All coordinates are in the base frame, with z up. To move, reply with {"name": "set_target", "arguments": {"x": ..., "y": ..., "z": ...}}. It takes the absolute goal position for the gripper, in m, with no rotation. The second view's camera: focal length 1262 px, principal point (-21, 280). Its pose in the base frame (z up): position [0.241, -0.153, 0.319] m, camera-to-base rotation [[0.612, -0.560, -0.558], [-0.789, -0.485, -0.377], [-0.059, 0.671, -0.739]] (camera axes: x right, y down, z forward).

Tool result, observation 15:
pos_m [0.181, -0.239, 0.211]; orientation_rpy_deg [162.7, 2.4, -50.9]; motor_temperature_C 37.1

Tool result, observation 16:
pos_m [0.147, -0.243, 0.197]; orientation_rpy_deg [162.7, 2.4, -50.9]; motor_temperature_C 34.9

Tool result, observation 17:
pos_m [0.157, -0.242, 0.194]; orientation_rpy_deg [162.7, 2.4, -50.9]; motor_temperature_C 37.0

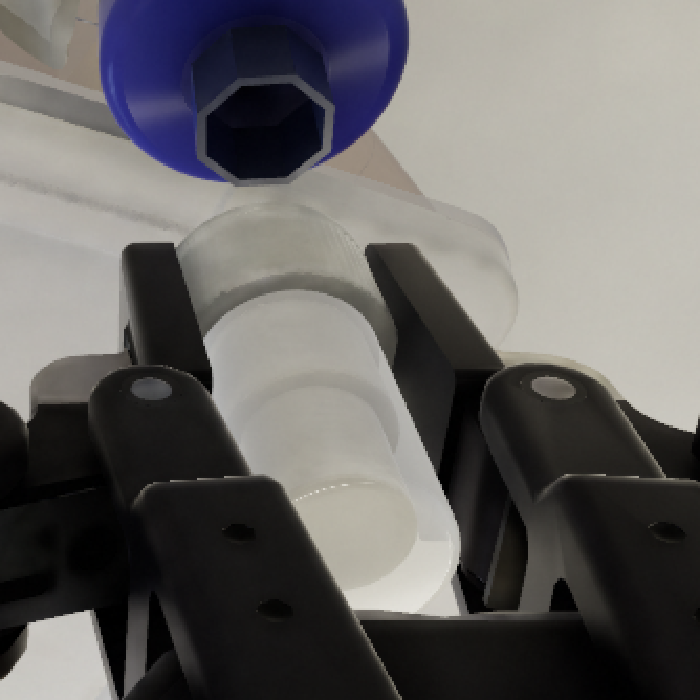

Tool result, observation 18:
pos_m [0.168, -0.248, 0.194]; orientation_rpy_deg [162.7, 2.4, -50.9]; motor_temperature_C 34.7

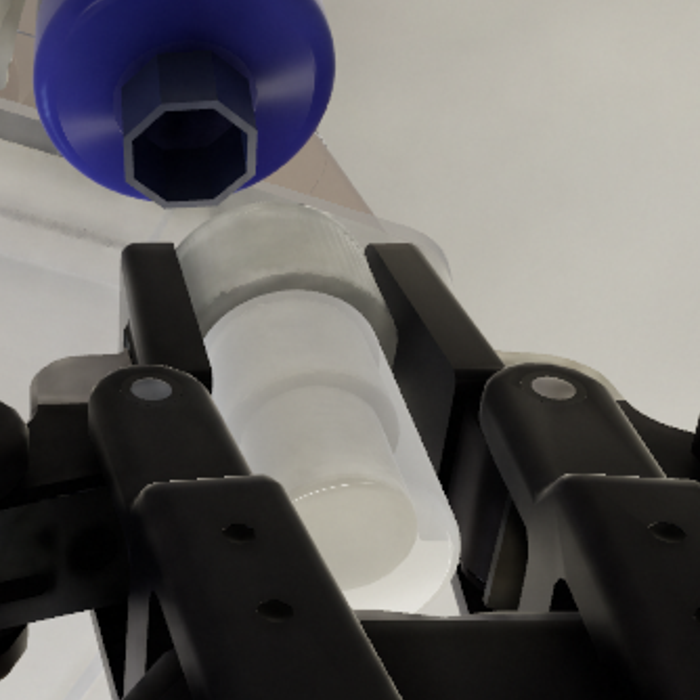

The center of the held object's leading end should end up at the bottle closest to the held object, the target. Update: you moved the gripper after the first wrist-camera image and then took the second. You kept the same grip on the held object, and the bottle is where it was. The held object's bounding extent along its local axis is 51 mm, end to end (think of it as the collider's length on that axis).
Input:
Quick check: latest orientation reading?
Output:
[162.7, 2.4, -50.9]
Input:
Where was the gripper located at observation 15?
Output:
[0.181, -0.239, 0.211]
